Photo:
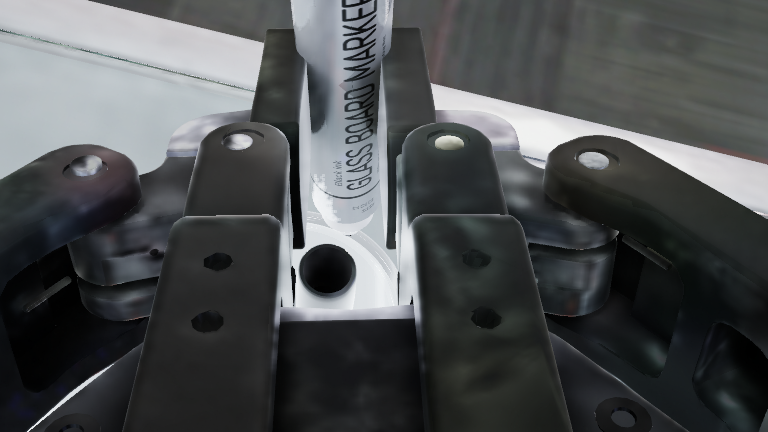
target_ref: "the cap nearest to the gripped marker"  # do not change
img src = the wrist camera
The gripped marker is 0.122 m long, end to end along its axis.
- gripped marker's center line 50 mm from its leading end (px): [345, 135]
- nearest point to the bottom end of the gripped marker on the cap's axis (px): [332, 231]
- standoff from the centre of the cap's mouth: 27.6 mm

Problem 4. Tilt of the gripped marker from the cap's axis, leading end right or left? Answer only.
right
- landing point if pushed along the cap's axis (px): [342, 271]
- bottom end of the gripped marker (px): [348, 233]
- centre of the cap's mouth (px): [327, 270]
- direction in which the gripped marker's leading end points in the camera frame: [-0.03, 0.40, 0.92]

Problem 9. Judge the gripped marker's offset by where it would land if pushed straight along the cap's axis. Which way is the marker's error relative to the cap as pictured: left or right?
Right

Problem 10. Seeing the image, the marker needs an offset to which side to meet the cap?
The left
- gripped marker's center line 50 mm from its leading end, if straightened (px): [363, 136]
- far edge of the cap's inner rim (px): [330, 247]
